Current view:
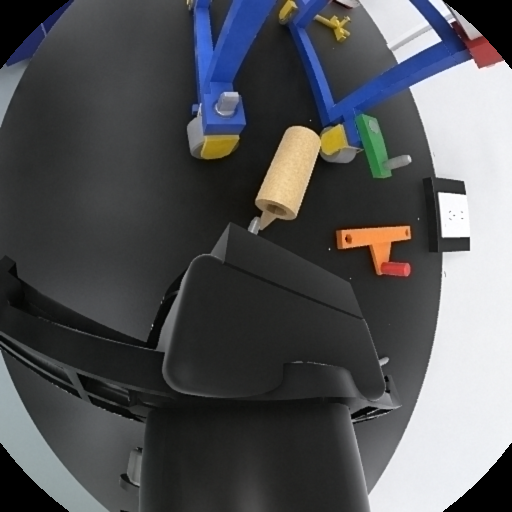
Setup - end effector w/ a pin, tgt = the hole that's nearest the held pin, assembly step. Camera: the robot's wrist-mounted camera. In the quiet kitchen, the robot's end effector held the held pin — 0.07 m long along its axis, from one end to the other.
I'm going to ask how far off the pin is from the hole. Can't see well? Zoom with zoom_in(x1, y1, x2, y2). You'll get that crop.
zoom_in(210, 160, 310, 260)
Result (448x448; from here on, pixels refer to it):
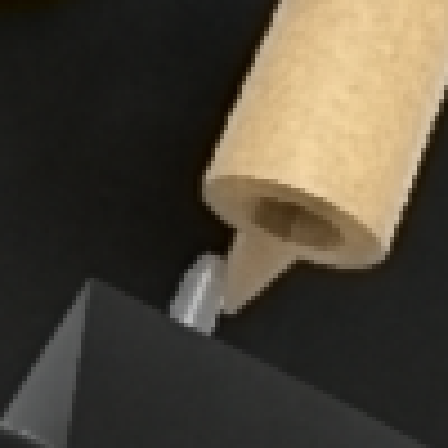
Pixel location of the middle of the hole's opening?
[292, 223]
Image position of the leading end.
[215, 260]
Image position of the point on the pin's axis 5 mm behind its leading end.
[202, 291]
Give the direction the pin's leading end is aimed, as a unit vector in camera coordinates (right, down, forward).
[0.35, -0.92, 0.19]
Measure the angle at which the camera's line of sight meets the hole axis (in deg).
70
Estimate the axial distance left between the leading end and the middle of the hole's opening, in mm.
9.0
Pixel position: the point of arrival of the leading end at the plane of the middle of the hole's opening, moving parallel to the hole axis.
[238, 202]
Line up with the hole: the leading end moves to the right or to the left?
Right
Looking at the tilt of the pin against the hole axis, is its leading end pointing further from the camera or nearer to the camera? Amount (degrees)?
4° further
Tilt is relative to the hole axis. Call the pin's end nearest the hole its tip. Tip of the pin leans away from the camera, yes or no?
Yes
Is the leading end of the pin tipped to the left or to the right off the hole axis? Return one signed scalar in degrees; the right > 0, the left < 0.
0
